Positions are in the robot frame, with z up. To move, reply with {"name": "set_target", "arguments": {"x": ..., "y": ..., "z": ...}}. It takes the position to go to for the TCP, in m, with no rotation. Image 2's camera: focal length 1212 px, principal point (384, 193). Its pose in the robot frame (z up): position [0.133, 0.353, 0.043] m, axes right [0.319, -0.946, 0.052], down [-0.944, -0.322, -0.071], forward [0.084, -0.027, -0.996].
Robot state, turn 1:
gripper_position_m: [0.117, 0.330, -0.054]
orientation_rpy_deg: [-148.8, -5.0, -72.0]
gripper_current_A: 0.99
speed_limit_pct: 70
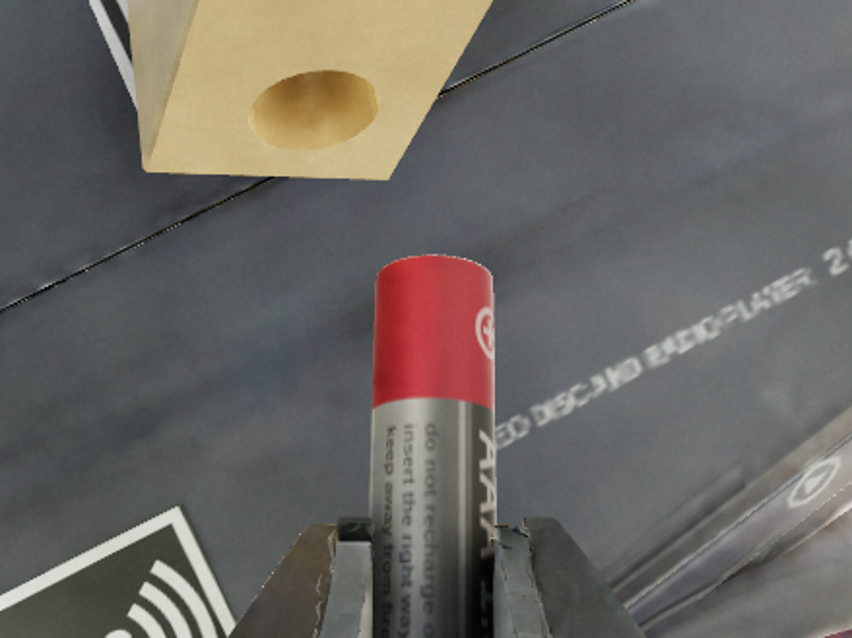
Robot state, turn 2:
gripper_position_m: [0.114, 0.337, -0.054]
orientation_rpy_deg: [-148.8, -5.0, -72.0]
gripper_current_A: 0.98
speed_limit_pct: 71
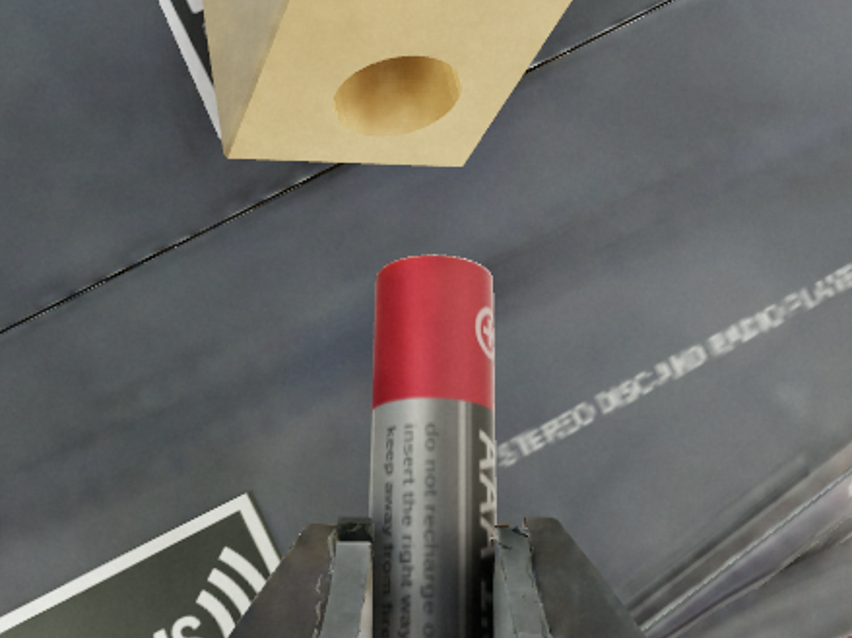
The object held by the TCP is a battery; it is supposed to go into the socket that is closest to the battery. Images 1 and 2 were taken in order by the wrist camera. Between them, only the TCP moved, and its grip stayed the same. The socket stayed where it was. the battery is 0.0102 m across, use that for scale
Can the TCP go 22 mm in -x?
{"name": "set_target", "arguments": {"x": 0.092, "y": 0.337, "z": -0.054}}
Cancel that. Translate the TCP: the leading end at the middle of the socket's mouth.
{"name": "set_target", "arguments": {"x": 0.128, "y": 0.345, "z": -0.063}}
